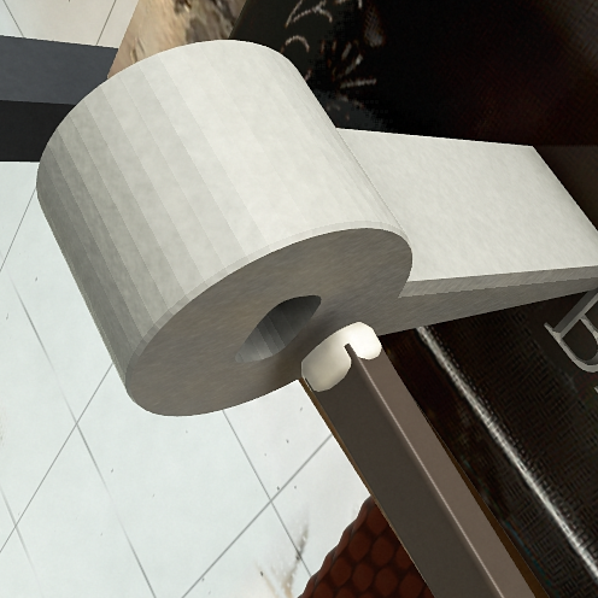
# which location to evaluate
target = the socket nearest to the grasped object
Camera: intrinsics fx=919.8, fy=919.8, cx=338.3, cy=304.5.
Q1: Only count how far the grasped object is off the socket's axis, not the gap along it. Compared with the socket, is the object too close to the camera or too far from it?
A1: Too far
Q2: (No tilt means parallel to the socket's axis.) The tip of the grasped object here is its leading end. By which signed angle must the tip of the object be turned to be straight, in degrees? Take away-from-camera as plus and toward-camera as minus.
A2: +11°
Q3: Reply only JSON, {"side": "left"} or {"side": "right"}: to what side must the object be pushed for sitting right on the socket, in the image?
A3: {"side": "left"}
